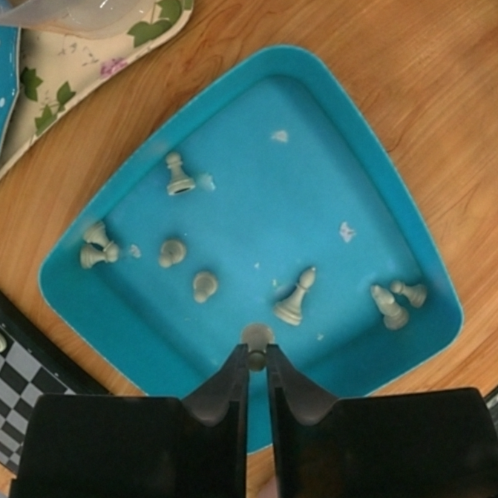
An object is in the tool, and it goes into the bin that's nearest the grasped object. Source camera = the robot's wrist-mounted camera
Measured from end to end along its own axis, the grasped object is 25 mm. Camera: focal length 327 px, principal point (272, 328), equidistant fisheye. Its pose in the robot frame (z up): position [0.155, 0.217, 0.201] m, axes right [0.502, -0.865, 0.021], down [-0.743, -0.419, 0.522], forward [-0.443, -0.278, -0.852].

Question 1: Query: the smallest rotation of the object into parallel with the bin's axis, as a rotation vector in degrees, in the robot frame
[-1, 3, 0]

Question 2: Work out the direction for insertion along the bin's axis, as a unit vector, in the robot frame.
[0.00, 0.00, -1.00]

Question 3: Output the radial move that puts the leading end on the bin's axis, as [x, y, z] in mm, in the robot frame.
[11.4, 8.7, 0.0]

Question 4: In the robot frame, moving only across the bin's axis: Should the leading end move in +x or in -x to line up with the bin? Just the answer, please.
+x

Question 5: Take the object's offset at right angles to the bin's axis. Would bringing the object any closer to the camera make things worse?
No

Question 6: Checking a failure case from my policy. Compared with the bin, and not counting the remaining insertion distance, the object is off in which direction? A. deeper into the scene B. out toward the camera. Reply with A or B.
A

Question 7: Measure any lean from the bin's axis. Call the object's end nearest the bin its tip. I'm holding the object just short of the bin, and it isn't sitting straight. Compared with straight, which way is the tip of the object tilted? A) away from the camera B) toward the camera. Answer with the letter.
B
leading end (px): (257, 335)
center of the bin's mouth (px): (253, 305)
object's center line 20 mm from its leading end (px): (256, 362)
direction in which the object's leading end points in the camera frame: [-0.01, -0.57, 0.82]
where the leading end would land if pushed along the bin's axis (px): (257, 330)
